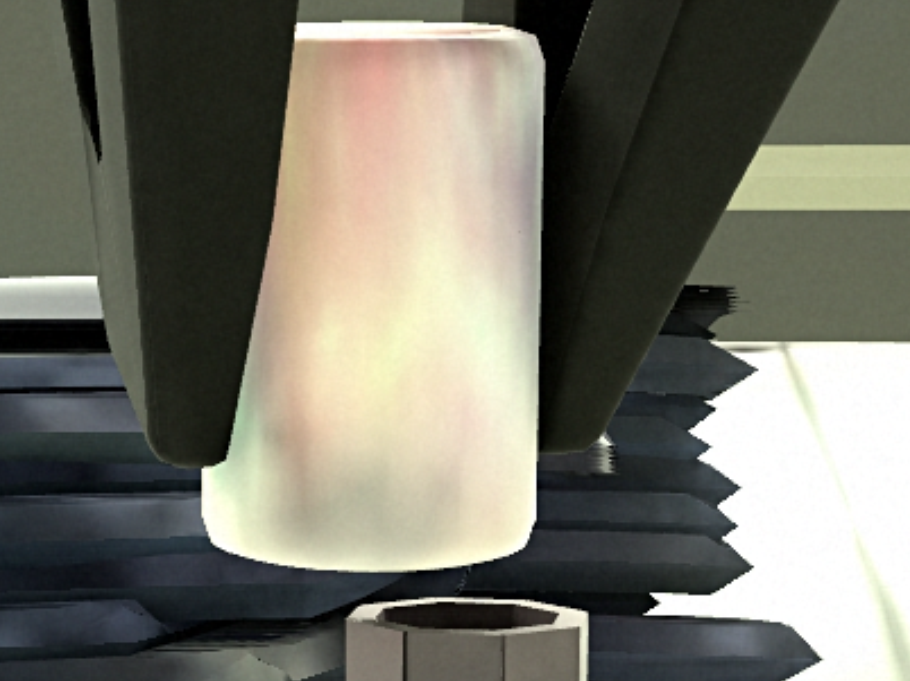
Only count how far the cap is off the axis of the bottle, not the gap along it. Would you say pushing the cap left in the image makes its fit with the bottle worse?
Yes
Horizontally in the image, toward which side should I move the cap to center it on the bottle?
The right.
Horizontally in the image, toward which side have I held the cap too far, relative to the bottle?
The left.
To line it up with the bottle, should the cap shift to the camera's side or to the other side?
the other side
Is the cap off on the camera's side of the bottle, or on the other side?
the camera's side
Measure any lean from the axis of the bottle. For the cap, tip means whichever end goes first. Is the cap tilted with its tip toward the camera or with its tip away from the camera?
It's tilted 3° with its tip away from the camera.
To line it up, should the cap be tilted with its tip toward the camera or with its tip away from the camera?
Tilt it 3° with its tip toward the camera.
